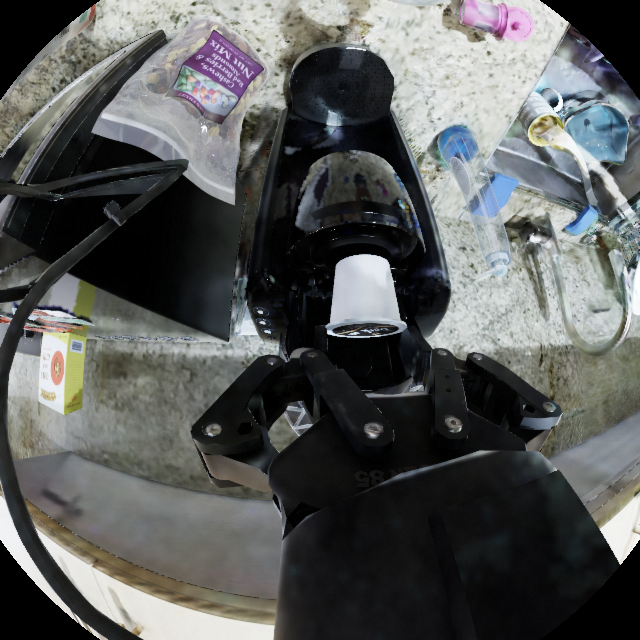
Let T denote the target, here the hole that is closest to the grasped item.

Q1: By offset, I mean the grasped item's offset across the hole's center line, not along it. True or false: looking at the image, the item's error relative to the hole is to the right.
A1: True
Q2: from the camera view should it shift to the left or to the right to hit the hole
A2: to the left
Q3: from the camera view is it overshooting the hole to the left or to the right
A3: to the right
